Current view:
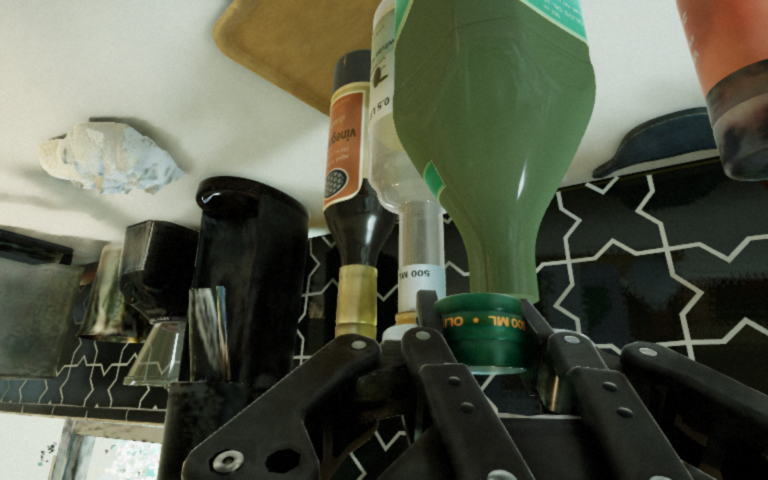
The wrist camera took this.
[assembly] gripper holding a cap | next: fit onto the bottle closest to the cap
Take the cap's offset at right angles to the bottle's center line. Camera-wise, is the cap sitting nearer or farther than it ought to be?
nearer

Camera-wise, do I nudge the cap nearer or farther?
farther

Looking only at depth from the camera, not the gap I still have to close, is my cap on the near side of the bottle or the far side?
It's on the near side.

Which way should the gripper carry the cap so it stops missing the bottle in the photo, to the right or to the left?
It should carry it to the right.

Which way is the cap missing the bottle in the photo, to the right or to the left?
It's missing it to the left.

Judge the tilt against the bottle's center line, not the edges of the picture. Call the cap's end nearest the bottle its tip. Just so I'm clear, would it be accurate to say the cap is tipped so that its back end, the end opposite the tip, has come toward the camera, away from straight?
Yes

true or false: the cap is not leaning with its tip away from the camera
false
